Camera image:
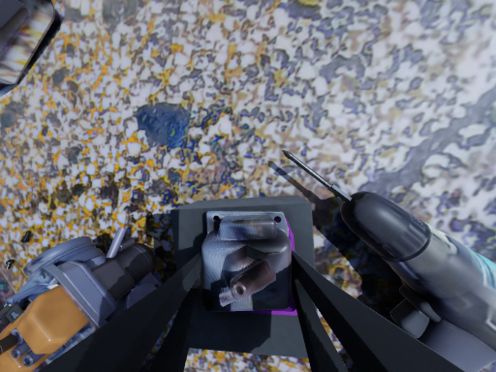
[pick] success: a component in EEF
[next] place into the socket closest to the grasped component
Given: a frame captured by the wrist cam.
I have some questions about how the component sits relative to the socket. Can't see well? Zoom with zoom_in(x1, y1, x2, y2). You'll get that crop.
zoom_in(130, 110, 360, 340)
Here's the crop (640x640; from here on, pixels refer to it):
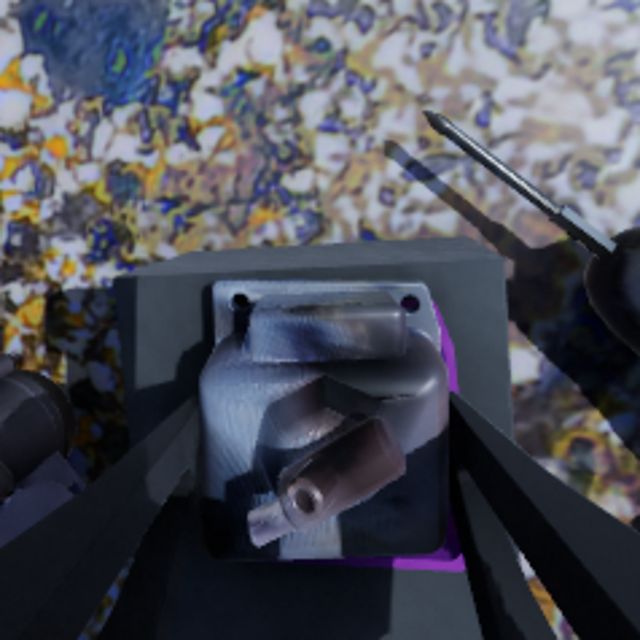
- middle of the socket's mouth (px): (345, 436)
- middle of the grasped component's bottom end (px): (327, 406)
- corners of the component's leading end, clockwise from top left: (214, 277), (444, 279), (437, 531), (214, 529)
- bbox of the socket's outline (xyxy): [229, 309, 466, 561]
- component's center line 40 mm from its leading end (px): (329, 530)
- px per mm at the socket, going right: 3.7
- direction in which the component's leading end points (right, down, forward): [-0.01, -0.05, 1.00]
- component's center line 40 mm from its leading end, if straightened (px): (295, 530)
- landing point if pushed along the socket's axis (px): (330, 395)
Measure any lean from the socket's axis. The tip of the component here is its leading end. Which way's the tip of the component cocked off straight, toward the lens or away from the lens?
Away
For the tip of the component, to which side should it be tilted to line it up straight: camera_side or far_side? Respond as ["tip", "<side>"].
["tip", "camera_side"]
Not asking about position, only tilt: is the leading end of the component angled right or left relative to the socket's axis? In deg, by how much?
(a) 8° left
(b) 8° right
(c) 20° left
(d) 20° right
a
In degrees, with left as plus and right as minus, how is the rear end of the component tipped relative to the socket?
-8°
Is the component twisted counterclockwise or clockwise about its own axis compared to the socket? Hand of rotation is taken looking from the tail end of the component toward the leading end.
clockwise
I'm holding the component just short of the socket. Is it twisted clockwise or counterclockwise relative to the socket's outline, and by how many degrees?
Clockwise, 5 degrees.
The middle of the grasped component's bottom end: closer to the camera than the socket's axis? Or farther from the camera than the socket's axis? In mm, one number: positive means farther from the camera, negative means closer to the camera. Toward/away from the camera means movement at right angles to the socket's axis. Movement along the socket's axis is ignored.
-10
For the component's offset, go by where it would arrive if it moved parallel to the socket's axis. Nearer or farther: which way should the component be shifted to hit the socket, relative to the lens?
Farther
